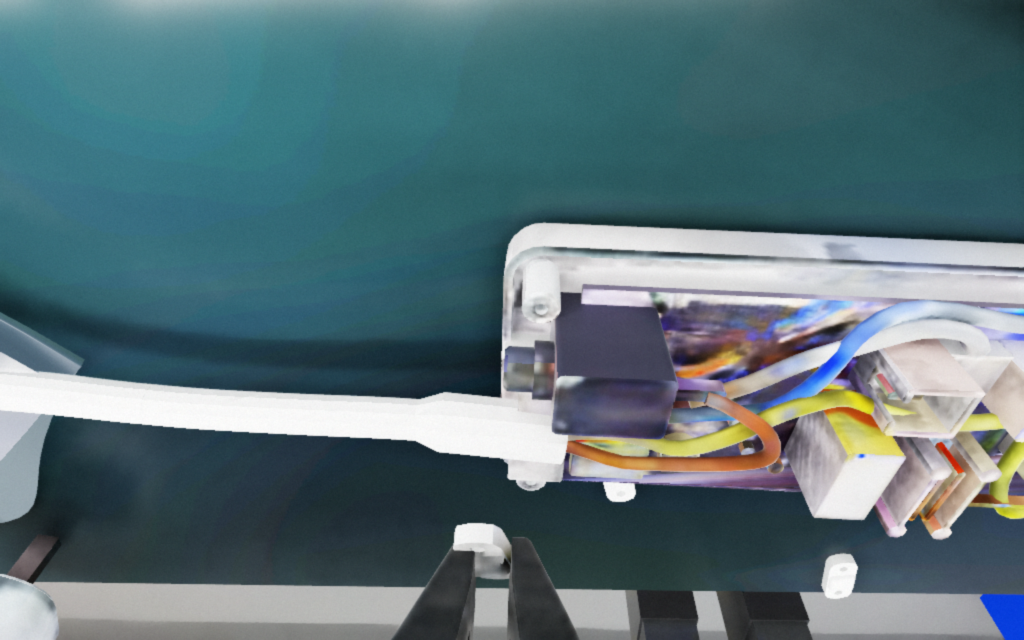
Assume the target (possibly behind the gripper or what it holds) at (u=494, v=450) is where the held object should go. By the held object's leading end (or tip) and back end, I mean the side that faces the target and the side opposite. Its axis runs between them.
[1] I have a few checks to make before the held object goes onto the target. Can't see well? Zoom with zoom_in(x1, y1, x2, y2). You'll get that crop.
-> zoom_in(390, 340, 620, 570)
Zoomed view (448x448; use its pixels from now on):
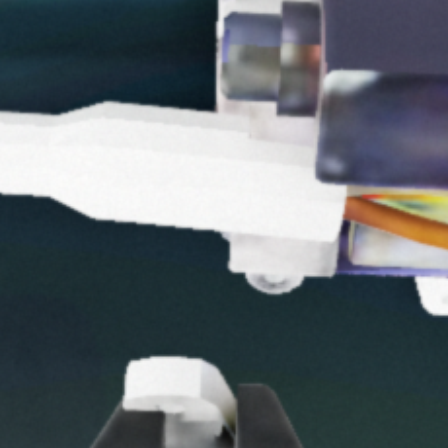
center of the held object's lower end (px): [191, 398]
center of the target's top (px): [204, 214]
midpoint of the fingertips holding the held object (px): [201, 435]
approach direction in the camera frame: [0.04, -0.60, 0.80]
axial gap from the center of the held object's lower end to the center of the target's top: 17.6 mm
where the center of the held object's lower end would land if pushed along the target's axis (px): [203, 239]
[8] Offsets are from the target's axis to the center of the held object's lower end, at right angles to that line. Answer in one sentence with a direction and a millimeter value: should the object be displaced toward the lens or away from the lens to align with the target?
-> It should be displaced 3.8 mm toward the lens.
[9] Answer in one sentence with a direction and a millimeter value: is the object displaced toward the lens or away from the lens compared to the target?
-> It is displaced 3.8 mm away from the lens.
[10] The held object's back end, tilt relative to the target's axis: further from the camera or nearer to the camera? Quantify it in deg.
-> further, 14 deg
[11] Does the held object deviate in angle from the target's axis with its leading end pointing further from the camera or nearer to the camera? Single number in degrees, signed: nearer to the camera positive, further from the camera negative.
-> +14
